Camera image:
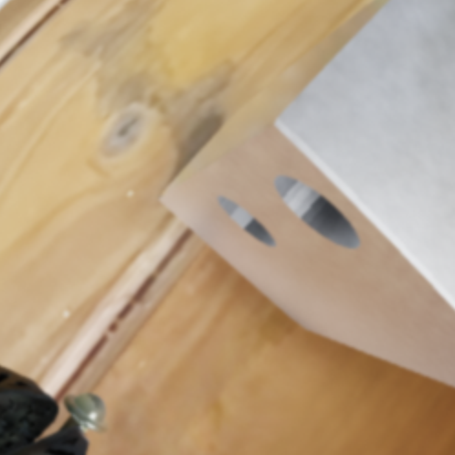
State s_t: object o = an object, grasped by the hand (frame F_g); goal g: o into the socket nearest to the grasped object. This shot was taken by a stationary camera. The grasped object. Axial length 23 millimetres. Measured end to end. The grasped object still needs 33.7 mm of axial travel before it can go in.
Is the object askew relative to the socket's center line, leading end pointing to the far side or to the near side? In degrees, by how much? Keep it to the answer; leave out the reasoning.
1.2° to the near side
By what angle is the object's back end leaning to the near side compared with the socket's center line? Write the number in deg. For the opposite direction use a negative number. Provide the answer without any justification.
-1.2
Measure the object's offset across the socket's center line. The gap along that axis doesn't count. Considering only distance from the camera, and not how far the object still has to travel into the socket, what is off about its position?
It is too far from the camera
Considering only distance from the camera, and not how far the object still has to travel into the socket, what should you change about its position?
Move it closer to the camera
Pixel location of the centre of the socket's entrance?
(246, 221)
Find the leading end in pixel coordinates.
(99, 397)
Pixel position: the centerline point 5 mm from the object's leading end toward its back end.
(79, 422)
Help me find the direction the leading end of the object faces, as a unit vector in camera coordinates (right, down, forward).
[0.62, -0.77, 0.14]
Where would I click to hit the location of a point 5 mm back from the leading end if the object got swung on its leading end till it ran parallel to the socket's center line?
(79, 421)
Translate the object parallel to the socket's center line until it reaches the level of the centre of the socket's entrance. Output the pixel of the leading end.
(242, 225)
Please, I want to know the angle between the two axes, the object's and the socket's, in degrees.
1.4
